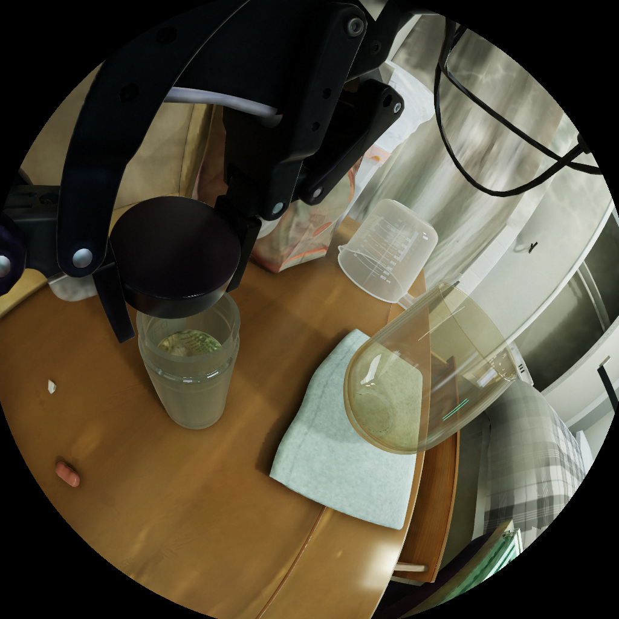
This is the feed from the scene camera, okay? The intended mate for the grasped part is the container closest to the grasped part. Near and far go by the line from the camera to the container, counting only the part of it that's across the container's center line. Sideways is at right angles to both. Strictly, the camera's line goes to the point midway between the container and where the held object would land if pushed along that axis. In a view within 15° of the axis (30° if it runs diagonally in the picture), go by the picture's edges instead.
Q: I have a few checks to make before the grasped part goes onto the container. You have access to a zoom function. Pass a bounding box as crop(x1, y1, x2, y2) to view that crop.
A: crop(50, 220, 280, 450)
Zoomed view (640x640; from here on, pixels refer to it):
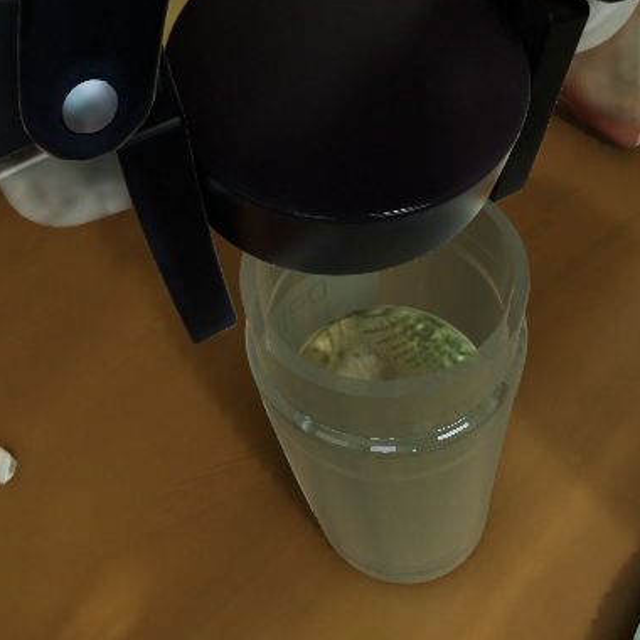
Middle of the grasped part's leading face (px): (340, 114)
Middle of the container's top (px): (384, 261)
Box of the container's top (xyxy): [239, 162, 531, 398]
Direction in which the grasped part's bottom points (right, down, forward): [-0.55, 0.46, 0.70]
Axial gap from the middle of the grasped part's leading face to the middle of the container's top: 13.1 mm
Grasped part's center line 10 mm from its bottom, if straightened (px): (343, 44)
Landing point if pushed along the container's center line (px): (341, 192)

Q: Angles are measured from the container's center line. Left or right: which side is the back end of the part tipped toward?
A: Right

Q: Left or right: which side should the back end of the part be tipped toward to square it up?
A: Left

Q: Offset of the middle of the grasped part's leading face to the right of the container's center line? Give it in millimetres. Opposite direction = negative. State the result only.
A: -5.8

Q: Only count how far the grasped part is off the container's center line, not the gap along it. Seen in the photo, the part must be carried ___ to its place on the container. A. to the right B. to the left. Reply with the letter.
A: A

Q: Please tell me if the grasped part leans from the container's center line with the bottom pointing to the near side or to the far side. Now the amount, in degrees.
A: 15° to the far side

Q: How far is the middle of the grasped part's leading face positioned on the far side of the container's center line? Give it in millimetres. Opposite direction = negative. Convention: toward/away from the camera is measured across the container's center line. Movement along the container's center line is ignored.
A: 12.9

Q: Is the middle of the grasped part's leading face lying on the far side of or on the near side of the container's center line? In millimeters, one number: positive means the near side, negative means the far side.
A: -12.9
